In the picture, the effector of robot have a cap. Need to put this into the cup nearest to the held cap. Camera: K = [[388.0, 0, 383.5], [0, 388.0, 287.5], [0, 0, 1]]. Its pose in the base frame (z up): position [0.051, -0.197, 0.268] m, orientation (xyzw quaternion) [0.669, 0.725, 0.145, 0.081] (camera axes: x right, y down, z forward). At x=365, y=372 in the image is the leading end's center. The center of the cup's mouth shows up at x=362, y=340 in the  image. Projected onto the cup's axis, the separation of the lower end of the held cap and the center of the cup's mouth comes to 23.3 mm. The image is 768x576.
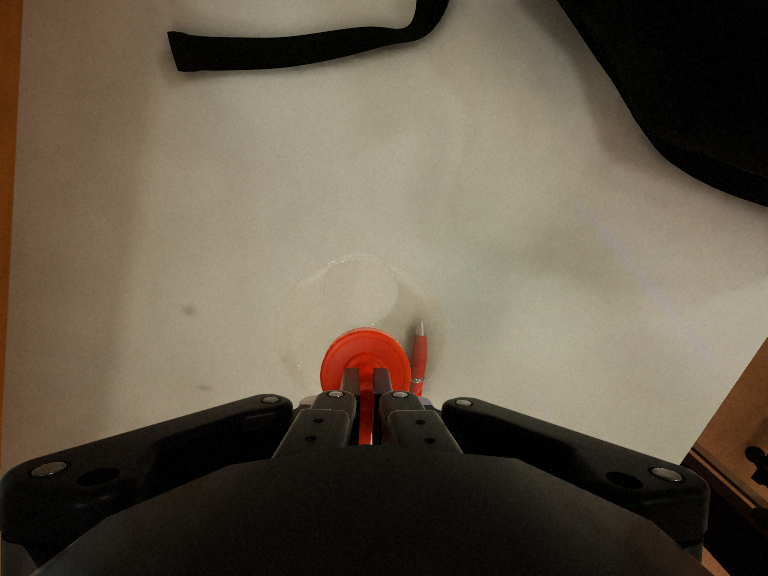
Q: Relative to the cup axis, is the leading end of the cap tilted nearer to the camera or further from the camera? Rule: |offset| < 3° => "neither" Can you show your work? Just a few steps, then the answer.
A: If it were straight, the cap would be seen about 31° from end-on
It's seen about 12° from end-on
Its tail end leans 31 - 12 = 19° nearer to the camera, so its leading end points further from the camera
=> Further

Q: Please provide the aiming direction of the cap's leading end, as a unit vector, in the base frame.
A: [0.33, 0.05, -0.94]

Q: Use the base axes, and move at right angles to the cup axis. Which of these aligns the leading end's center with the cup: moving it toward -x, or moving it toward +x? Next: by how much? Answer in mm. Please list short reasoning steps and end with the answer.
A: Move to the right ≈ -0.6 mm, along [-0.13, 0.99, 0.00]
Move further from the camera ≈ -5.5 mm, along [0.99, 0.13, 0.00]
x: -0.6 × -0.13 + -5.5 × 0.99 = -5.4 mm
=> -x, 5.4 mm

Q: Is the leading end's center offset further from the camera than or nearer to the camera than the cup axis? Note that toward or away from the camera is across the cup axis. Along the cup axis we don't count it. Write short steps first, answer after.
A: Leading end at x=365, y=372, cup at x=362, y=340
Gap along the axis ≈ 23.3 mm
Pushed straight in, it lands at x=364, y=349
Its miss has a component of 9.3 px further from the camera
Scale that way ≈ 1.68 px/mm
Offset = 9.3 / 1.68 = 5.5 mm
=> Further

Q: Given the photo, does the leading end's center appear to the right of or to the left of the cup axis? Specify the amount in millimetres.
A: Right, 0.6 mm
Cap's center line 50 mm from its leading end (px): x=366, y=402
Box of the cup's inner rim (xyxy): [277, 260, 444, 410]
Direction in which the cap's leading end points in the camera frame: [-0.06, 0.01, 1.00]
